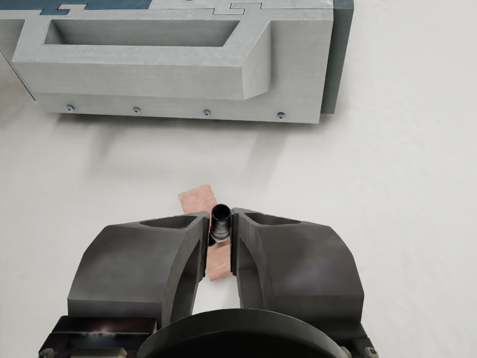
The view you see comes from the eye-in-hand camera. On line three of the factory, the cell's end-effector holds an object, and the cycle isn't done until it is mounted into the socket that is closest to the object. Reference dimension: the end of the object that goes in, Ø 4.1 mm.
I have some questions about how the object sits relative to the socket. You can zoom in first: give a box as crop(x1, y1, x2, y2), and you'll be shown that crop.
crop(160, 170, 260, 270)
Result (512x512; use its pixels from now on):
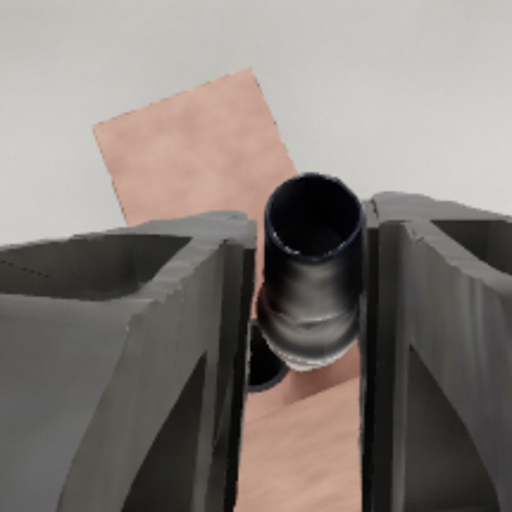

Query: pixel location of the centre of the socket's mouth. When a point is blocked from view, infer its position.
(253, 355)

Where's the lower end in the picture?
(301, 355)

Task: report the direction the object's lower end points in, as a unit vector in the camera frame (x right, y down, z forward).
[-0.06, 0.40, 0.91]

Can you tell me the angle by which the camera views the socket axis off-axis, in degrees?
27

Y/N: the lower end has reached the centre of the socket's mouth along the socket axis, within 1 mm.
Yes

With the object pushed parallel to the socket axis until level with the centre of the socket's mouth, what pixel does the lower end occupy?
(302, 359)

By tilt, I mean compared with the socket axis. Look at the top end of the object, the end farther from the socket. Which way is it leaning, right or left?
Right

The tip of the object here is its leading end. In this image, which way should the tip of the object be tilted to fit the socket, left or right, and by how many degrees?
Right, 4 degrees

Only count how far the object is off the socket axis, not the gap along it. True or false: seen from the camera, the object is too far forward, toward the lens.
True

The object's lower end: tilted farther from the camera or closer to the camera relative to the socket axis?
Farther

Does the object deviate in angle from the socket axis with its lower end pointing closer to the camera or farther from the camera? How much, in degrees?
13° farther
